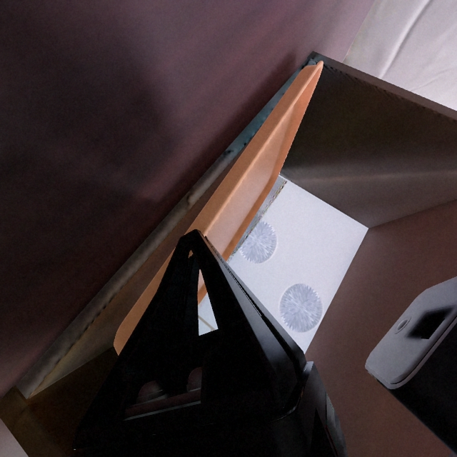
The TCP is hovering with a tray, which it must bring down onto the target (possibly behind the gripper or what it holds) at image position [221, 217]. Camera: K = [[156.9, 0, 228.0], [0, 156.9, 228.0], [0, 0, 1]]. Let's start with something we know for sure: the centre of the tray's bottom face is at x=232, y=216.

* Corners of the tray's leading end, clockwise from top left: x=309, y=56, x=268, y=179, x=193, y=297, x=97, y=353
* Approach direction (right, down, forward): [-0.81, -0.57, 0.17]
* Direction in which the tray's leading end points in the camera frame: [-0.84, -0.50, 0.19]
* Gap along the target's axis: 14.8 mm
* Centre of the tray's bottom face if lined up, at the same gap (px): x=229, y=223
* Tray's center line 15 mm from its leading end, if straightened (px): x=241, y=222
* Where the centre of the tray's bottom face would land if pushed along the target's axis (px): x=223, y=210
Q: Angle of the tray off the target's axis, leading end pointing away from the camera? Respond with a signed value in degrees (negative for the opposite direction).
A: 1.2
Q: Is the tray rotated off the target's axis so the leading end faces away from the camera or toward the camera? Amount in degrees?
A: Away, 1.2 degrees
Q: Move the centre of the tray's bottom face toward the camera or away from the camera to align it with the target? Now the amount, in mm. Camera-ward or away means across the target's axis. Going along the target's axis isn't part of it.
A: Hard to tell from this view: somewhere between 2.0 mm away and 27.0 mm away. A closer look or another angle would help.
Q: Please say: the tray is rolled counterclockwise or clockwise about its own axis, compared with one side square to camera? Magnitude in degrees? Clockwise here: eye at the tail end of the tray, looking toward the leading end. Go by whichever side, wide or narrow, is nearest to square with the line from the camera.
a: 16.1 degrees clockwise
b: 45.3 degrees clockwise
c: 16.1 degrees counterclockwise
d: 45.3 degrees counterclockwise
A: a
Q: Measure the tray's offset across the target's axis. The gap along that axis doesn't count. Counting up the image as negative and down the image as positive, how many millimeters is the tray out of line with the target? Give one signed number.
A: -10.7 mm
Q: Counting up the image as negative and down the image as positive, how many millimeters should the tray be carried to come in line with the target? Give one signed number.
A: +10.7 mm
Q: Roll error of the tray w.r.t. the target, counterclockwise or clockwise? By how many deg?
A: Counterclockwise, 1.9 degrees
